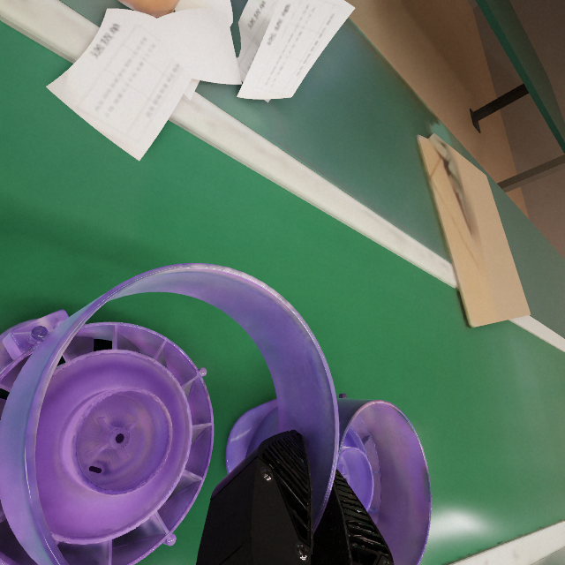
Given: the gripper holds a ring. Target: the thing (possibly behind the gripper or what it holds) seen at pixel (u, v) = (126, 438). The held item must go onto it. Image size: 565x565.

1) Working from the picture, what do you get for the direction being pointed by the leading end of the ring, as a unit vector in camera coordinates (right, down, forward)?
[-0.60, 0.30, 0.74]
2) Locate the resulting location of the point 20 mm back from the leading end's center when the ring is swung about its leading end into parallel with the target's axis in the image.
x=192, y=420
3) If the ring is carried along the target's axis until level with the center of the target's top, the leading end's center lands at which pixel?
x=138, y=422
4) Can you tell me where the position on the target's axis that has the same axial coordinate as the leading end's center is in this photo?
x=158, y=438
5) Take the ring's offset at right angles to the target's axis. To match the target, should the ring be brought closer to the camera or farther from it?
Closer
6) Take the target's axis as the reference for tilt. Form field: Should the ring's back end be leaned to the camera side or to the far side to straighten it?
The back end should be leaned 5° to the far side.
